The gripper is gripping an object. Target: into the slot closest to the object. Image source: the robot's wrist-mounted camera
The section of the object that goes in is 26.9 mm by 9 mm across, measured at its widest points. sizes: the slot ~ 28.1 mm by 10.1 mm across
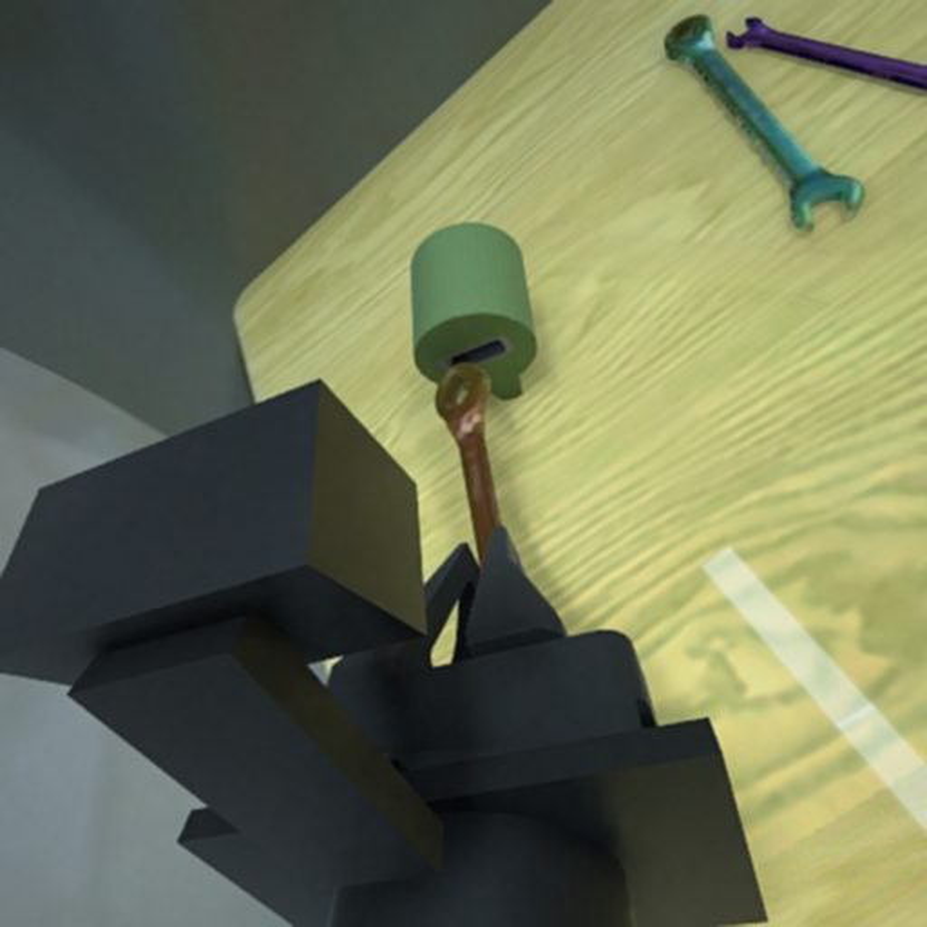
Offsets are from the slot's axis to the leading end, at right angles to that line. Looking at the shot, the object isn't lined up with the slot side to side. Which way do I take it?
Right
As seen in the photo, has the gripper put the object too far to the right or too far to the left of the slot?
It has put it too far to the left.
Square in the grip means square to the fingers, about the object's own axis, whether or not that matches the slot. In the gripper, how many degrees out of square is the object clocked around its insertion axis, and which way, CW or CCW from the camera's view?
23° CCW
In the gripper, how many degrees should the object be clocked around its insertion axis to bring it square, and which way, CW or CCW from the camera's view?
23° CW
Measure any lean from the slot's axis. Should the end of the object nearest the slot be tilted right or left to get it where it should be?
right
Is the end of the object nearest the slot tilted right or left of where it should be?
left
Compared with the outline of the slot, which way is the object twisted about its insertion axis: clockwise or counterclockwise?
It's twisted counterclockwise.
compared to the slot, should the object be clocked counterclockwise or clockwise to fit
clockwise
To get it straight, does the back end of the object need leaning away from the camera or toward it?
Away from the camera
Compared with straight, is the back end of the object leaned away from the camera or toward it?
Toward the camera
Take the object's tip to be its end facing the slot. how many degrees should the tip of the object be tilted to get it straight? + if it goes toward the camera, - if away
+3°
